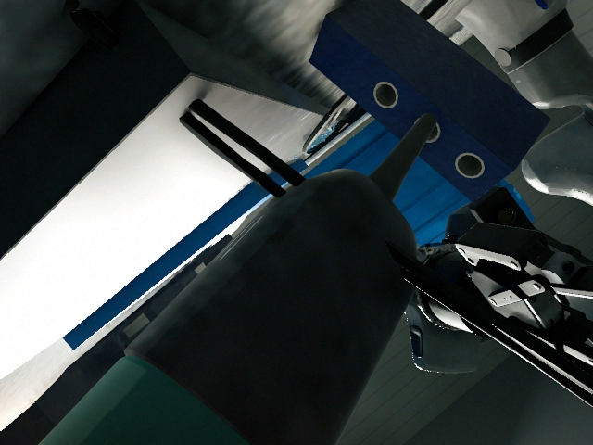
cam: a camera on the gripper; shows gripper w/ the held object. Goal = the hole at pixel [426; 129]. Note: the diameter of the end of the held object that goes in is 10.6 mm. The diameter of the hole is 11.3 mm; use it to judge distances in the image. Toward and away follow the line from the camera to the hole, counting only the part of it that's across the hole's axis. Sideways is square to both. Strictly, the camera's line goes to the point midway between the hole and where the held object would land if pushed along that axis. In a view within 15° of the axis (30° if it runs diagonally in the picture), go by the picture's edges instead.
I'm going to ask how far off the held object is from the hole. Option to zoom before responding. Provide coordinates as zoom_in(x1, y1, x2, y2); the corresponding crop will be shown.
zoom_in(350, 60, 470, 180)
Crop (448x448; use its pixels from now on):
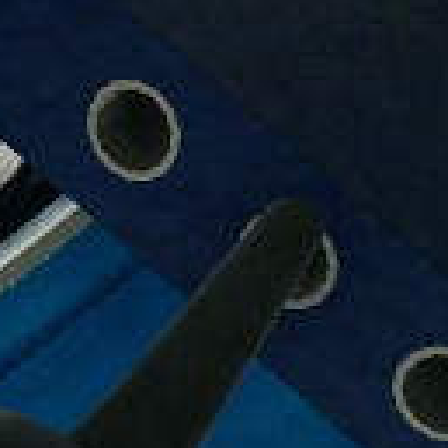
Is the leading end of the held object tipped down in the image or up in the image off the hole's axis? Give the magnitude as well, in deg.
7° up
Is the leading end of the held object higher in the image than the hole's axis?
yes
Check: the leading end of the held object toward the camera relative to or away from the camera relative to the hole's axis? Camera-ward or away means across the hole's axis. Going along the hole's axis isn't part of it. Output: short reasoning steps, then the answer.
Leading end at (293, 225), hole at (286, 260)
Gap along the axis ≈ 8.0 mm
Pushed straight in, it lands at (324, 197)
Its miss has a component of 70.8 px toward the camera
Scale that way ≈ 7.15 px/mm
Offset = 70.8 / 7.15 = 9.9 mm
=> toward
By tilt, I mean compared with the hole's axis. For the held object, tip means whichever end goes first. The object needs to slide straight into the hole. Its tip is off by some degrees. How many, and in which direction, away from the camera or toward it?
3 degrees, away from the camera.
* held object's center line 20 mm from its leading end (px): (230, 314)
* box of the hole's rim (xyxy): [245, 219, 328, 300]
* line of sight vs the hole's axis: 37°
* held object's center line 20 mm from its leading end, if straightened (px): (209, 303)
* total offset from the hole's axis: 10.2 mm
